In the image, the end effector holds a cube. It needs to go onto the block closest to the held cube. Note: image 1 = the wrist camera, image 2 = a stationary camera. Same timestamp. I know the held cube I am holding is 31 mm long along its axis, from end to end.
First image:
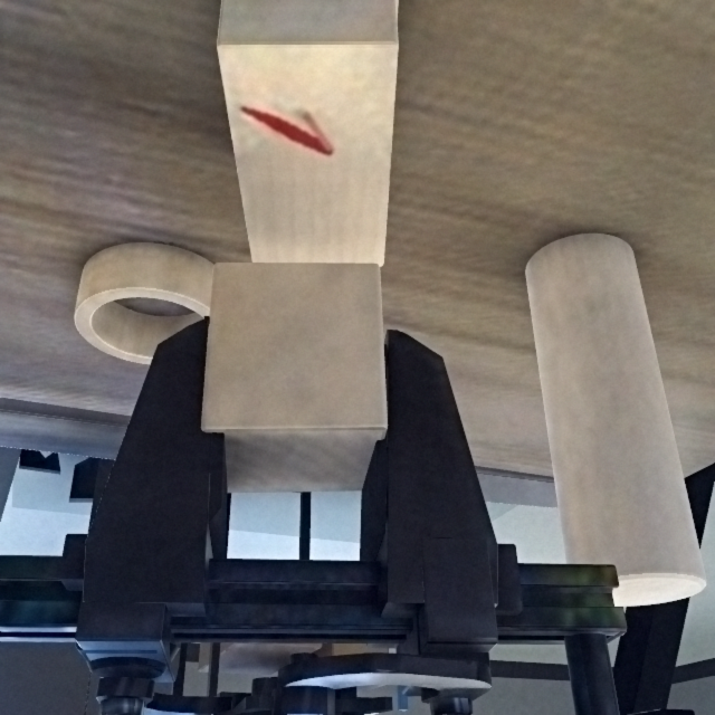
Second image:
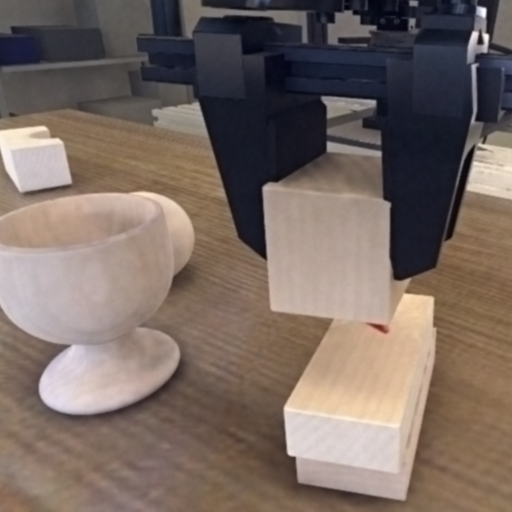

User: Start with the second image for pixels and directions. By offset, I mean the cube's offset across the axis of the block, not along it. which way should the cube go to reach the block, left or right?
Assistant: right
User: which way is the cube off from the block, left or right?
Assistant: left
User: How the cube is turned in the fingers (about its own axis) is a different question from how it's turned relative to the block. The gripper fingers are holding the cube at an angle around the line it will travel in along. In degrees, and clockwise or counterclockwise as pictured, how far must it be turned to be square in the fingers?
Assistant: 3 degrees, clockwise
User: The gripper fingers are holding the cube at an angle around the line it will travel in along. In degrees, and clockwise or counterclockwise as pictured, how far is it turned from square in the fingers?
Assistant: 3 degrees, counterclockwise
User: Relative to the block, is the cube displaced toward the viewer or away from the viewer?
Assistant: Toward the viewer
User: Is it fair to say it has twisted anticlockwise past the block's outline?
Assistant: No
